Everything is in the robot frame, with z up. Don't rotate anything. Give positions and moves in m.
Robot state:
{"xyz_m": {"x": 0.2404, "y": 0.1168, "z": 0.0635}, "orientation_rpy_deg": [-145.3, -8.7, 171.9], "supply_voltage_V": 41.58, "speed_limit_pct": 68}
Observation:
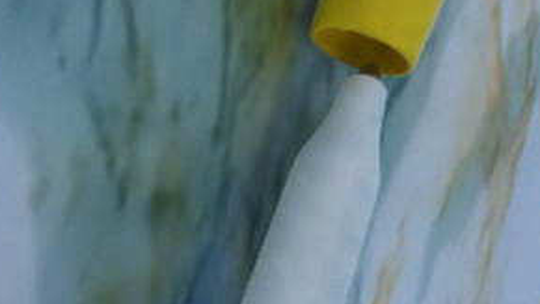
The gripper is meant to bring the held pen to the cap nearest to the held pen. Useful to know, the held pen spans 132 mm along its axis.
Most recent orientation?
[-145.3, -8.7, 171.9]

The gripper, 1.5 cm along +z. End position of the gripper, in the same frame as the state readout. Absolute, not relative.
{"x": 0.2404, "y": 0.1168, "z": 0.0785}
